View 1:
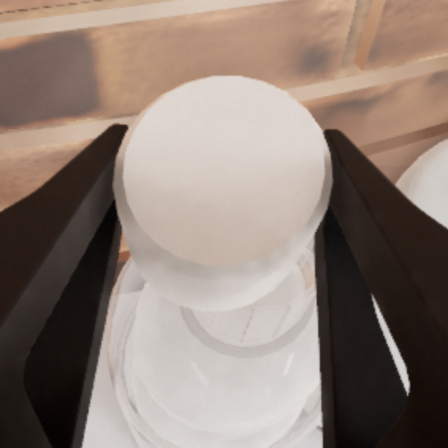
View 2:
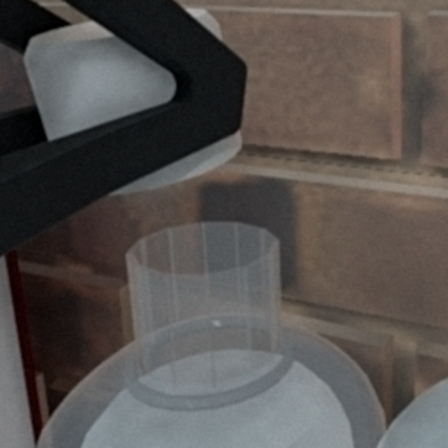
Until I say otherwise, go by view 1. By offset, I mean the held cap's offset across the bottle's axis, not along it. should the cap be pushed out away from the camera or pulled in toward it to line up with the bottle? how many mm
pushed out away from the camera, 5.2 mm
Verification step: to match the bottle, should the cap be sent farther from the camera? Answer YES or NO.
YES
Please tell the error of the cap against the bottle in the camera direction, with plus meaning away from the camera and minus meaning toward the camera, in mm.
-5.2 mm
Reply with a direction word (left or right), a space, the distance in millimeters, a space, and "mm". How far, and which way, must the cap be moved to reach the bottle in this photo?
right 10.4 mm
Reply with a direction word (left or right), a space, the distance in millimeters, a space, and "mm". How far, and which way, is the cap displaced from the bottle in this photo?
left 10.4 mm
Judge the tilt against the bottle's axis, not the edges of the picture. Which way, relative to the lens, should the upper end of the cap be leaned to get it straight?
Away from the lens
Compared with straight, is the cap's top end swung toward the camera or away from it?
The top end is swung toward the camera.
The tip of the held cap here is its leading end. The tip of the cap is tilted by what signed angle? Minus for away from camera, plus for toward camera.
-10°
